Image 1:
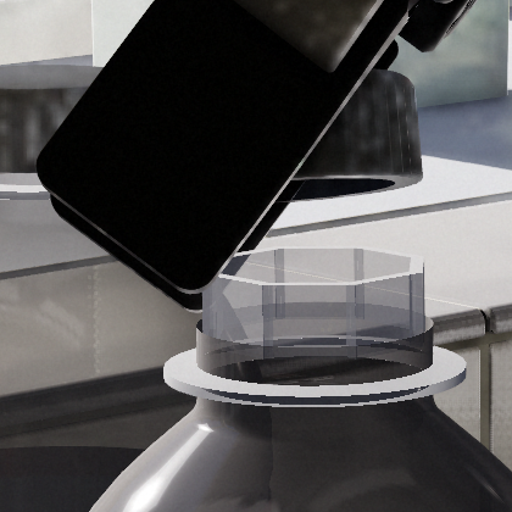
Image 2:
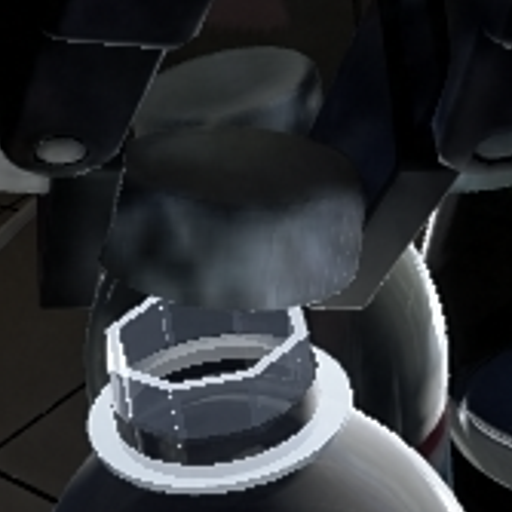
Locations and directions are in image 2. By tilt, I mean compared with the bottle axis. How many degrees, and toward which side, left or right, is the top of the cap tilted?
14 degrees, right
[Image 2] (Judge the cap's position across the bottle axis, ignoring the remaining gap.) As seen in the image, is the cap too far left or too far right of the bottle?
Too far right
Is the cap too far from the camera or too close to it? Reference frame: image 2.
Too far from the camera, by 3.5 mm.
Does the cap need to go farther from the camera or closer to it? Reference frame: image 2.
Closer to the camera, by 3.5 mm.
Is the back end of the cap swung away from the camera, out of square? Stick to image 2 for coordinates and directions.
Yes
